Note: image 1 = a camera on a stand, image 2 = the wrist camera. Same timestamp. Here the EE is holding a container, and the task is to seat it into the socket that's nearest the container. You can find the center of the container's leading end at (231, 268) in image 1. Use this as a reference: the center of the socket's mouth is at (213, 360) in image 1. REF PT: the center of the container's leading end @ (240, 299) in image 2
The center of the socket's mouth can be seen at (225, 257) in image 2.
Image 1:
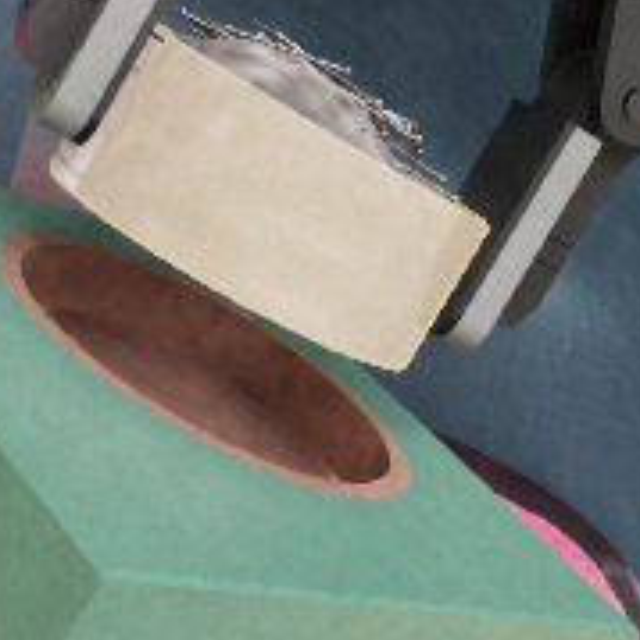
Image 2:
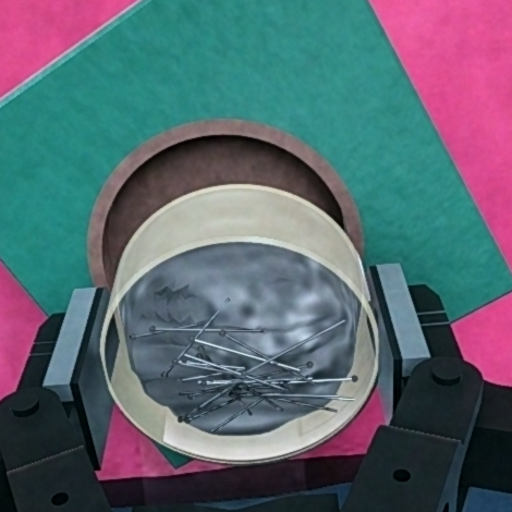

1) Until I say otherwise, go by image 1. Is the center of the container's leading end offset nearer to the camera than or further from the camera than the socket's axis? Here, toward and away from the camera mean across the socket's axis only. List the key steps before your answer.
Image 1: leading end at (231, 268), socket at (213, 360)
Image 2: leading end at (240, 299), socket at (225, 257)
Let g be the gap along the axis, d the offset away from image 1's camera, and s the offset to the right in image 1
s ≈ -4.7 mm
In image 1 it looks 12.8 mm out along the axis: 0.96 g + 0.28 d = 12.8
In image 2 it looks 9.4 mm out along the axis: 0.38 g + 0.91 d - 0.16 s = 9.4
Solving: g = 12.0 mm, d = 4.5 mm
Final answer: Further
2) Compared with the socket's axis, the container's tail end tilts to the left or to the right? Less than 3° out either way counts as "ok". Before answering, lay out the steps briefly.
Leading end at (231, 268)
30 mm back along its center line: (335, 90)
If it were straight, that would be at (339, 94)
The difference has a component of 5.5 px to the left
At about 7.13 px/mm, that's 5.5 / 7.13 = 0.8 mm
Its tail end leans asin(0.8 / 30) = 2° that way, so its leading end points to the right
Final answer: ok
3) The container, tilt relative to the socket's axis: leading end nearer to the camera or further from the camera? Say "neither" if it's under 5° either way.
Nearer
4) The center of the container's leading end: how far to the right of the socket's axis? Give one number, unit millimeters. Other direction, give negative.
-4.7
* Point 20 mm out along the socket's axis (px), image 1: (284, 245)
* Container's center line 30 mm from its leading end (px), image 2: (240, 376)
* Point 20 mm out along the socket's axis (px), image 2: (224, 292)
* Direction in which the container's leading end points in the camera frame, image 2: [0.00, -0.56, 0.83]
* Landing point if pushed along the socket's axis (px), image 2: (240, 278)
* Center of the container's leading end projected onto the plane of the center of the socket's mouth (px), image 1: (189, 336)
